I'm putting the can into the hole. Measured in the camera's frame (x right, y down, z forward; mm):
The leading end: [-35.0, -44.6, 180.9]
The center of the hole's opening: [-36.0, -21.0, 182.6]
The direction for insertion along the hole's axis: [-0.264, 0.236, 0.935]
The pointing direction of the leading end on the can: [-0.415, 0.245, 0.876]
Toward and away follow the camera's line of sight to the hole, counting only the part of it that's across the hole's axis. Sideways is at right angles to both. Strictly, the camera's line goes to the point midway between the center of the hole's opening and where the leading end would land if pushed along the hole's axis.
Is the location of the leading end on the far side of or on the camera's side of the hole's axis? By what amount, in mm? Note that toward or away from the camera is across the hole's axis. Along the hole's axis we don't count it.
22.2 mm to the far side

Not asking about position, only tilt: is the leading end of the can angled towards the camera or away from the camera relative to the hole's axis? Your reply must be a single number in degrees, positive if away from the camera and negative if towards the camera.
-2.5

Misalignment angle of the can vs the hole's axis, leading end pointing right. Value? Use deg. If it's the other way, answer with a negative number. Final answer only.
-9.0
